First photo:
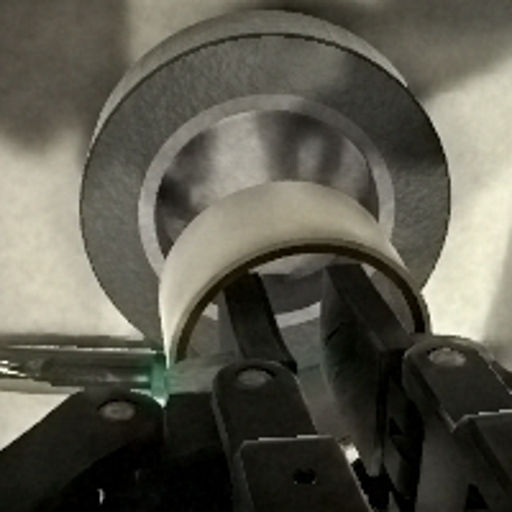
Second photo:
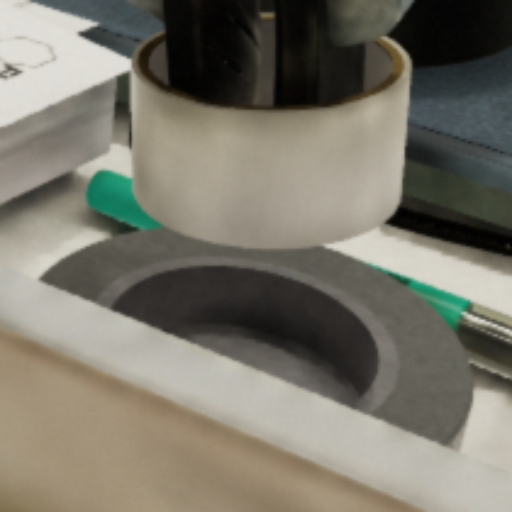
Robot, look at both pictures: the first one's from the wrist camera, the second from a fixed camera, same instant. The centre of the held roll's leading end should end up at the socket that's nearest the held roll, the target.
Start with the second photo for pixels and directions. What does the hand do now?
Swing the held roll's rear end 6° right, pivoting on its leading end. Then slide it straight in.
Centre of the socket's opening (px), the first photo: x=267, y=217
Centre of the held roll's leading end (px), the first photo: x=278, y=292
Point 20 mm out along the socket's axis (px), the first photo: x=274, y=261
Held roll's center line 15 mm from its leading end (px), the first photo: x=294, y=334
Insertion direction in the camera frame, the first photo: [0.08, -0.40, 0.91]
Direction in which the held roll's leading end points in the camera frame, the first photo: [-0.02, -0.39, 0.92]
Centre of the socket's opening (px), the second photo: x=240, y=338
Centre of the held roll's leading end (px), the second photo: x=264, y=185
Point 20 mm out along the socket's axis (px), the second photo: x=254, y=243
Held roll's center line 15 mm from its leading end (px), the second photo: x=267, y=104
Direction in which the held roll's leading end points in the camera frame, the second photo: [0.05, 0.90, 0.43]
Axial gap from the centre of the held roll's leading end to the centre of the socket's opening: 31 mm
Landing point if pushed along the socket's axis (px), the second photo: x=242, y=336
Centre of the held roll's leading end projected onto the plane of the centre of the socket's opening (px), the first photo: x=268, y=220
